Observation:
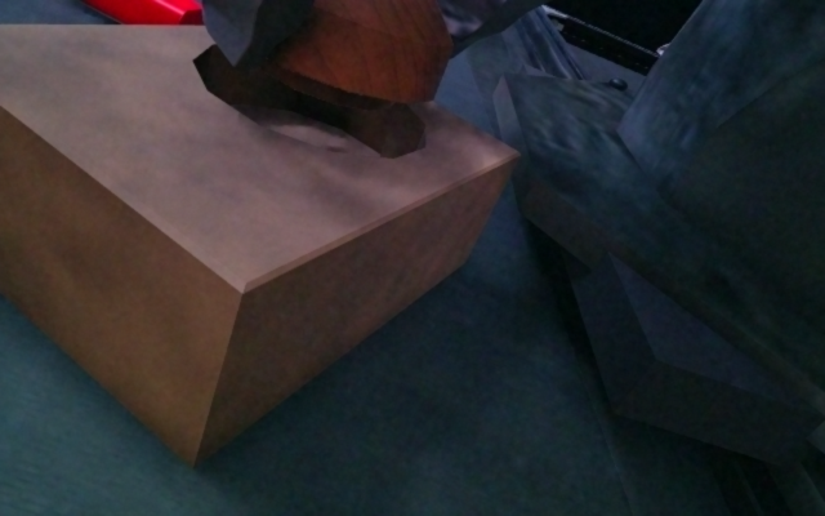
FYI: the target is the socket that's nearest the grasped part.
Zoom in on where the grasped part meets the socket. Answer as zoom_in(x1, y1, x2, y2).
zoom_in(140, 0, 560, 420)
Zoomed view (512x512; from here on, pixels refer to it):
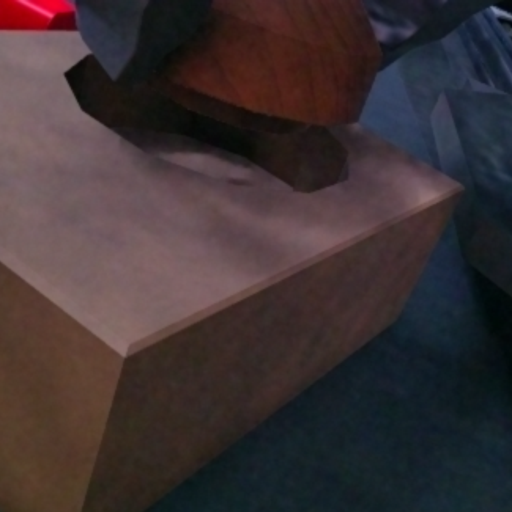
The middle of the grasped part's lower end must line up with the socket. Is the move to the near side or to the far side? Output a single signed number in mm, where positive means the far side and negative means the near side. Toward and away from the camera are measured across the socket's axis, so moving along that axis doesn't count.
0.9
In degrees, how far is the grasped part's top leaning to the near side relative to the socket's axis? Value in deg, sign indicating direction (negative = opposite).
-4
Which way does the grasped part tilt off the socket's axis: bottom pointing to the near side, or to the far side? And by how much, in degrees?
4° to the near side
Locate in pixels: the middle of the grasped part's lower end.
[224, 97]
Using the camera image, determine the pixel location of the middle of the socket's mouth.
[217, 116]
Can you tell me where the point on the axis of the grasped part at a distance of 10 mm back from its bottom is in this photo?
[242, 37]
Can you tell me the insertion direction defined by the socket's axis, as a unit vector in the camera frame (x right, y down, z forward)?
[-0.36, 0.78, 0.51]
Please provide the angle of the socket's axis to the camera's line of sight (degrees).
70
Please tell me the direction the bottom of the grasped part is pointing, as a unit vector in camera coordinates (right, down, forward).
[-0.35, 0.82, 0.45]
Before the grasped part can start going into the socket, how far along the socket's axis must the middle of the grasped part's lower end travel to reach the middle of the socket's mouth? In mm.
3.8 mm
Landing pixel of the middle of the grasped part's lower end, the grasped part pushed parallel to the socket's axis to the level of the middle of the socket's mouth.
[217, 118]
